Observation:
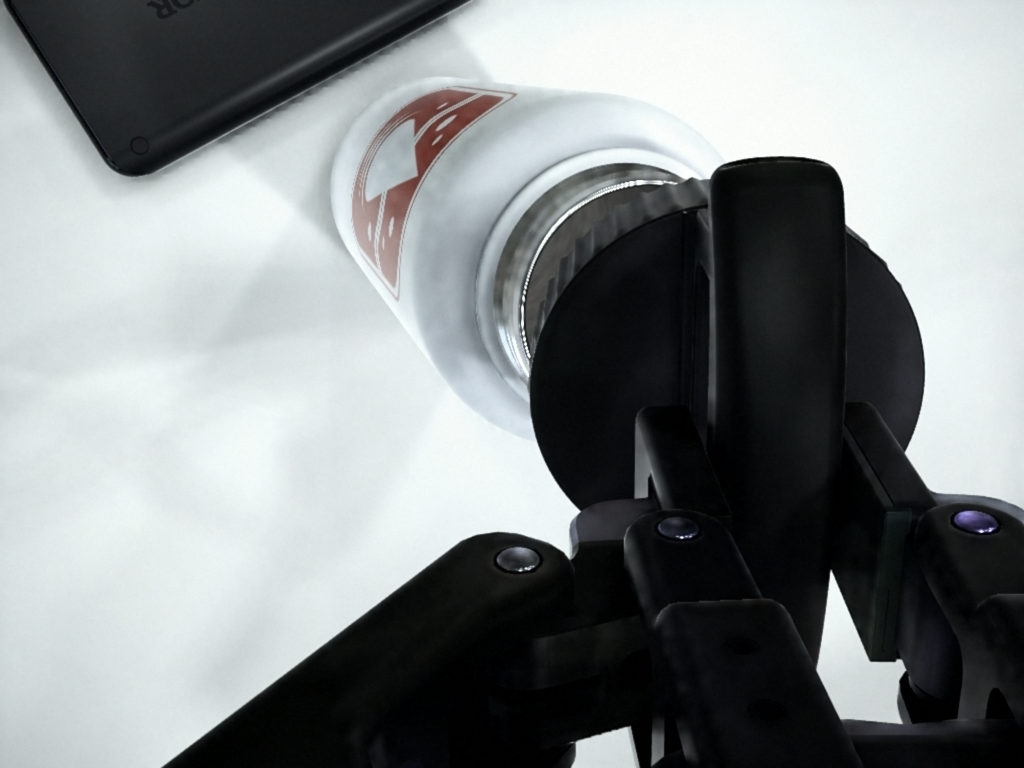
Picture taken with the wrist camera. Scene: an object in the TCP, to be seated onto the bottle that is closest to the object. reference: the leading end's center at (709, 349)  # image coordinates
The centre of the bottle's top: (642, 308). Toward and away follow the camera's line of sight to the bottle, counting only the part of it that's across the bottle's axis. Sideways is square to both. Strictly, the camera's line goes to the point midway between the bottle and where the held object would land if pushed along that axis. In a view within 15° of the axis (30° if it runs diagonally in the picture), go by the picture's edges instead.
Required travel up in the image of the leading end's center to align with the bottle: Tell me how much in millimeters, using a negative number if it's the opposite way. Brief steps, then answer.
Leading end at (709, 349), bottle at (642, 308)
Gap along the axis ≈ 36.5 mm
Pushed straight on, it lands at (641, 309)
Its miss has a component of 1.6 px down in the image
Scale that way ≈ 4.53 px/mm
Offset = 1.6 / 4.53 = 0.4 mm
So: 0.4

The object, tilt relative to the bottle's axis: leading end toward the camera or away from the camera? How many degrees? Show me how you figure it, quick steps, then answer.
Leading end at (709, 349)
50 mm back along its center line: (752, 469)
If it were straight, that would be at (846, 432)
The difference has a component of 50.7 px toward the camera
At about 5.59 px/mm, that's 50.7 / 5.59 = 9.1 mm
Its tail end leans asin(9.1 / 50) = 10° that way, so its leading end points away from the camera
So: 10 degrees away

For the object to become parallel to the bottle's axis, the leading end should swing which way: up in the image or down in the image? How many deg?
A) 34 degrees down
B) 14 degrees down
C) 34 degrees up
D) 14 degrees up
B
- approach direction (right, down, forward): [-0.25, -0.28, 0.93]
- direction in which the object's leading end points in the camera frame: [0.03, -0.39, 0.92]
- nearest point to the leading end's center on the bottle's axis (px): (710, 348)
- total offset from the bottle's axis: 0.4 mm
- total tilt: 17 degrees
